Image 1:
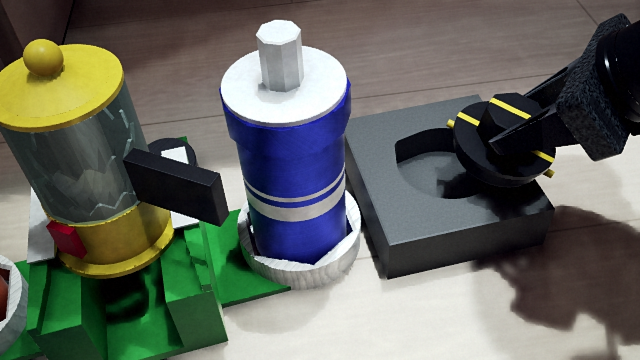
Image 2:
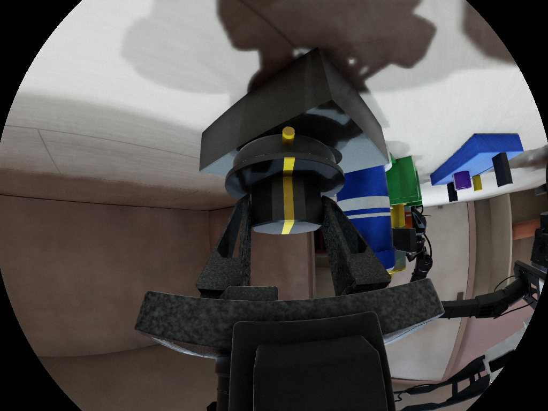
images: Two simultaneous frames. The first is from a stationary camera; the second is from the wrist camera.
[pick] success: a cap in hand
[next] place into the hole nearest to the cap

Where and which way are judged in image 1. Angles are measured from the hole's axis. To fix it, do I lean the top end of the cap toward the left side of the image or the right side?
Left side
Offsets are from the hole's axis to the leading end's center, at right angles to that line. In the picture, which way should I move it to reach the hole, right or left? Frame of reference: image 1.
left
